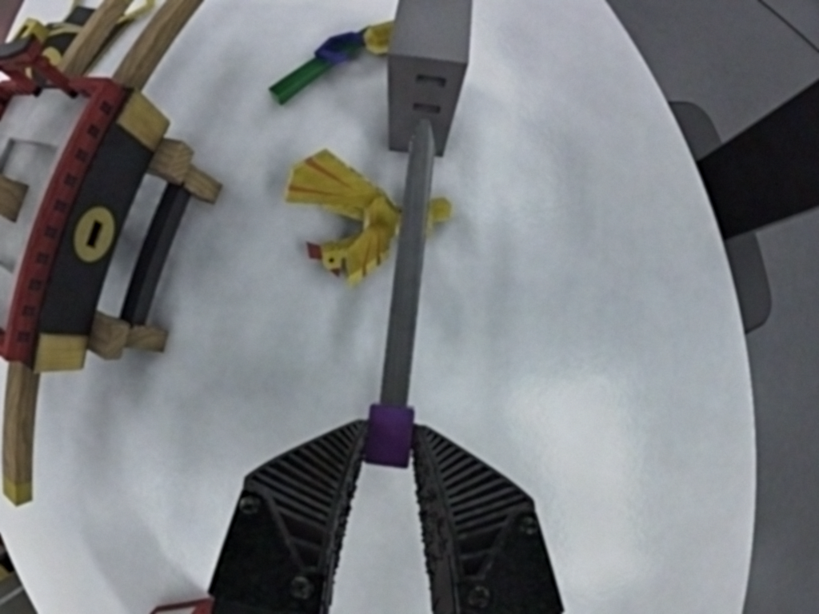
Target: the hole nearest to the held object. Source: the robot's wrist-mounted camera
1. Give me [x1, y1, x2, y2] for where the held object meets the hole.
[370, 70, 500, 200]
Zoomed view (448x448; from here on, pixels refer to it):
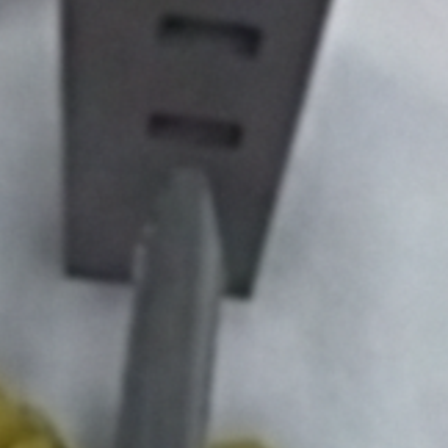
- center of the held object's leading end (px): (191, 176)
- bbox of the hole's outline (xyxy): [146, 111, 244, 151]
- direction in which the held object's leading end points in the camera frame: [0.11, -0.98, 0.13]
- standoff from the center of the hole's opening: 4 mm
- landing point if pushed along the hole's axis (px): (195, 149)
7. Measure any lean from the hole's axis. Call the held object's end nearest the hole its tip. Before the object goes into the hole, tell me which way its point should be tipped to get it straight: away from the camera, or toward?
Toward
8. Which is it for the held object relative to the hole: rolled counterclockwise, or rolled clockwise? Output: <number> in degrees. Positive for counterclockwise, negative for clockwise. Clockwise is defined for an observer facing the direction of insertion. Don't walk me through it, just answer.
5
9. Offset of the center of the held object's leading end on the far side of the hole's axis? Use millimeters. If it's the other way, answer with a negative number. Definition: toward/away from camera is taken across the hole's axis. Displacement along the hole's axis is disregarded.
4
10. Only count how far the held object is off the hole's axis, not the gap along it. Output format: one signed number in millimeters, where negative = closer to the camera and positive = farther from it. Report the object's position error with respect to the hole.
4
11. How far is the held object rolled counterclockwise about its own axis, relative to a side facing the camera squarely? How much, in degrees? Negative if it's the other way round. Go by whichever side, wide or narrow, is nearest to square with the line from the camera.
4
